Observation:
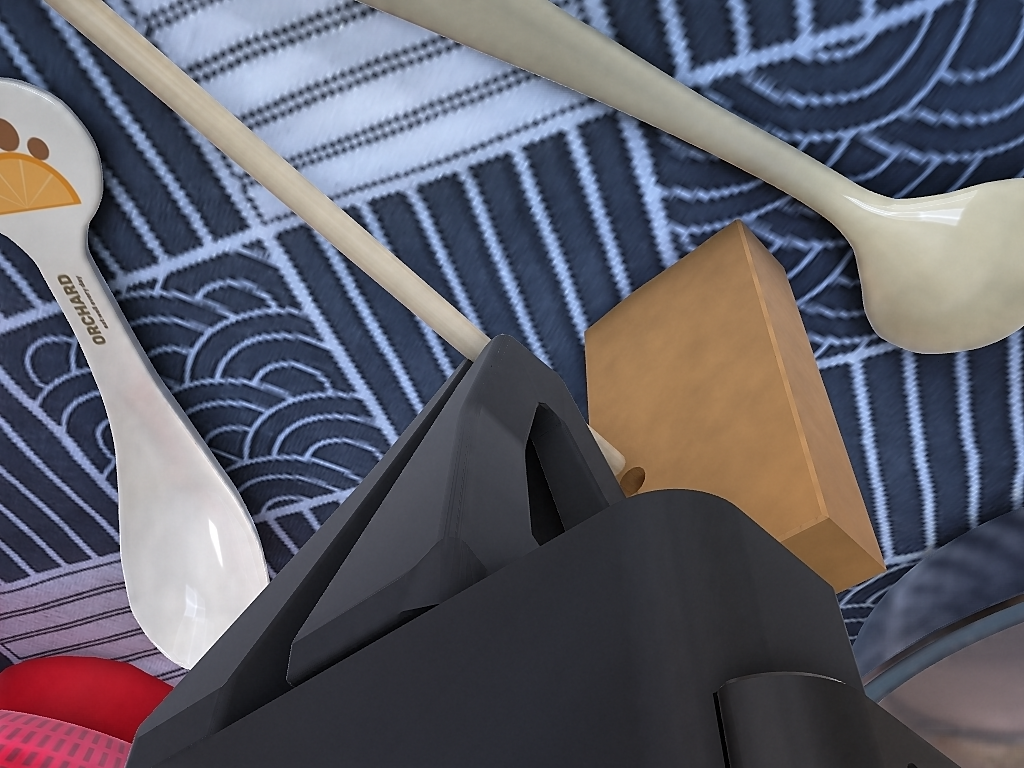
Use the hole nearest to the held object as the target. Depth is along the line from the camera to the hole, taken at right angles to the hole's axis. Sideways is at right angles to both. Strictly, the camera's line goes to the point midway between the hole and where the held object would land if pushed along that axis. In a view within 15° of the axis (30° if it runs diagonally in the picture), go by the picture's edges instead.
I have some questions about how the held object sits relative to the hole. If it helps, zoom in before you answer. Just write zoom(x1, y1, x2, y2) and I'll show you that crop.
zoom(590, 420, 690, 520)
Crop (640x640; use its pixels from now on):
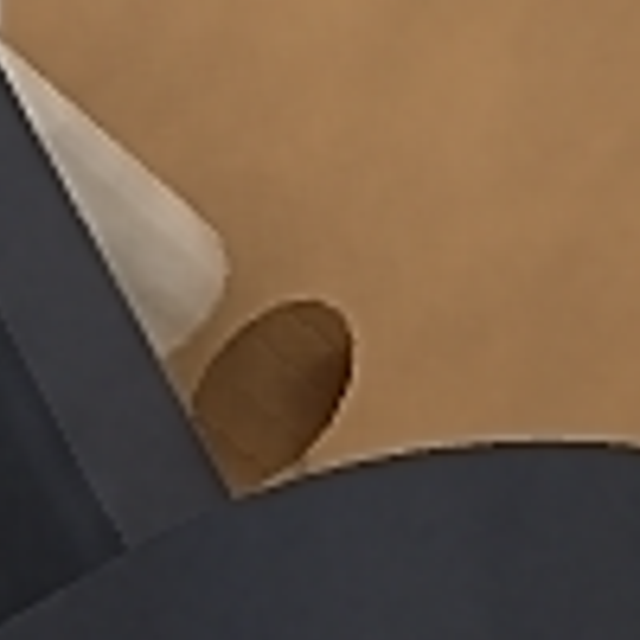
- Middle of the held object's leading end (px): (177, 306)
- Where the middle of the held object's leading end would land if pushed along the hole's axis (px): (272, 383)
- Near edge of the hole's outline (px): (321, 437)
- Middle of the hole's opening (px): (267, 394)
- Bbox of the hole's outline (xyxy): [182, 300, 355, 489]
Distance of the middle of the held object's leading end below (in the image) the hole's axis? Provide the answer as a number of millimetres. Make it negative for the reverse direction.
0
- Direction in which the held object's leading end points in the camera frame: [0.69, 0.59, 0.42]
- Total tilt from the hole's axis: 3°
